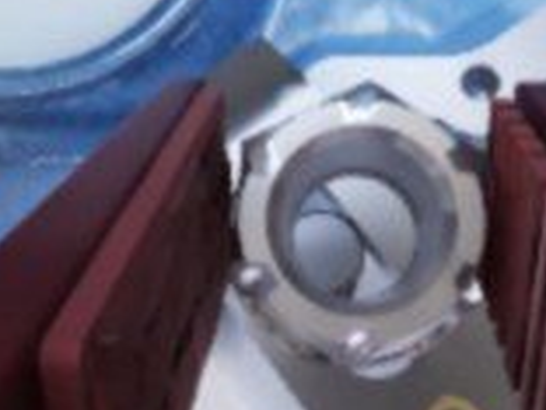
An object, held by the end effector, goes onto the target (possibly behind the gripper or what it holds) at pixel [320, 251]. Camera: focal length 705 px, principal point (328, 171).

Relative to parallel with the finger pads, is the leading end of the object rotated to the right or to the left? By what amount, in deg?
0°
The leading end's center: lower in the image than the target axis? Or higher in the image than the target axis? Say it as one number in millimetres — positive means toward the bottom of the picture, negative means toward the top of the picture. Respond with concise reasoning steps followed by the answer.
Leading end at (354, 237), target at (320, 251)
Gap along the axis ≈ 26.7 mm
Pushed straight on, it lands at (350, 258)
Its miss has a component of 6.7 px toward the bottom of the picture
Scale that way ≈ 6.17 px/mm
Offset = 6.7 / 6.17 = 1.1 mm
Answer: 1.1
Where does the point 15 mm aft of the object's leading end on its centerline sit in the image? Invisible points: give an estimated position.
(358, 227)
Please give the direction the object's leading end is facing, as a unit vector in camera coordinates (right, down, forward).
[0.01, 0.16, 0.99]
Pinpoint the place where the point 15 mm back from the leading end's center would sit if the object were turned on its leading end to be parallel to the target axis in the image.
(357, 218)
